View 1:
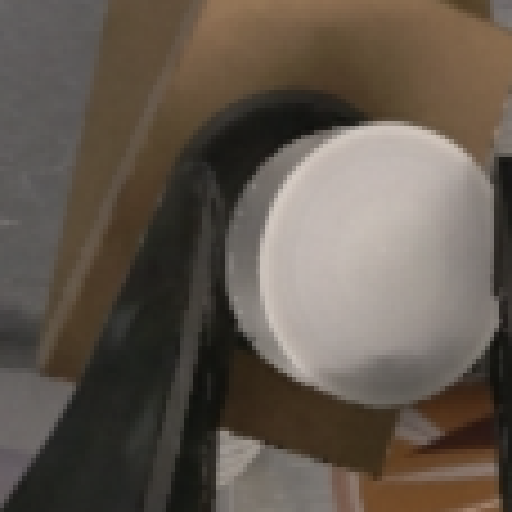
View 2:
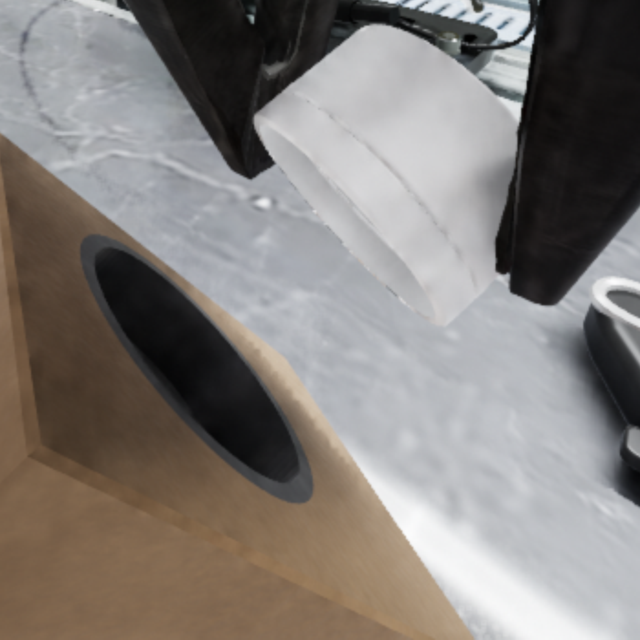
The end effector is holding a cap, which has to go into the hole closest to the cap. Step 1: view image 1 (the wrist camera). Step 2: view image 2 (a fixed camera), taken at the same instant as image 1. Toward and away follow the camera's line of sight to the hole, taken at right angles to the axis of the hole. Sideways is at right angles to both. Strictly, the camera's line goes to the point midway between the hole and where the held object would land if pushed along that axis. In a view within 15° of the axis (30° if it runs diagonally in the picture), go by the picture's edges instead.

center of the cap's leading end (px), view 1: (345, 253)
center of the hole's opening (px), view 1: (289, 219)
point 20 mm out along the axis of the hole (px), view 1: (327, 237)
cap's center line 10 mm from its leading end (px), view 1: (372, 256)
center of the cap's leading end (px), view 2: (340, 218)
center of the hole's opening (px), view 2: (197, 352)
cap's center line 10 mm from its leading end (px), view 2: (403, 162)
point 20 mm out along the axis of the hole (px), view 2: (316, 233)
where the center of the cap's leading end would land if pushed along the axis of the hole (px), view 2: (197, 360)
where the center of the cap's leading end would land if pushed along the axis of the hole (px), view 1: (298, 230)
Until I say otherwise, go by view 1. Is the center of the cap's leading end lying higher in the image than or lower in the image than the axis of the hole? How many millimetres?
1 mm lower
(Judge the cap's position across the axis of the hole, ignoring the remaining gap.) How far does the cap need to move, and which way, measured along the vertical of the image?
1 mm toward the top
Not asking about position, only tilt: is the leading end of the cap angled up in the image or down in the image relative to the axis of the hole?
down
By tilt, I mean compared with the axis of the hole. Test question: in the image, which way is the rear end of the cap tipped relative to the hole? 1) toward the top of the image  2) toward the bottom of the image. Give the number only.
1
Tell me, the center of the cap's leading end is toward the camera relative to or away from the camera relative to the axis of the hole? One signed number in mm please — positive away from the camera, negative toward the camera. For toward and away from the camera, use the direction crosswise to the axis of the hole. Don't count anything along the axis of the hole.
2
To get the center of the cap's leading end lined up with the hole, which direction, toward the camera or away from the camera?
toward
